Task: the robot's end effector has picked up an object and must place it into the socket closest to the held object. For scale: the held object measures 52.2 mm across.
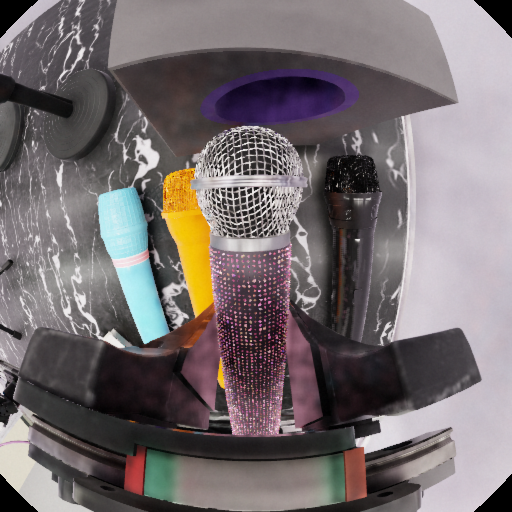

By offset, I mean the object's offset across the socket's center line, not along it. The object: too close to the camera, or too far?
Too far
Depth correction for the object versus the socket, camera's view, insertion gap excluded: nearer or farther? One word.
nearer
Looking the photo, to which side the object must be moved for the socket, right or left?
Right
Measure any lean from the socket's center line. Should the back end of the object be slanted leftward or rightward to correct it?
It should be slanted rightward.
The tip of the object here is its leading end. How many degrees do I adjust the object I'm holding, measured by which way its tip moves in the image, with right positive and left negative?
-5.8°
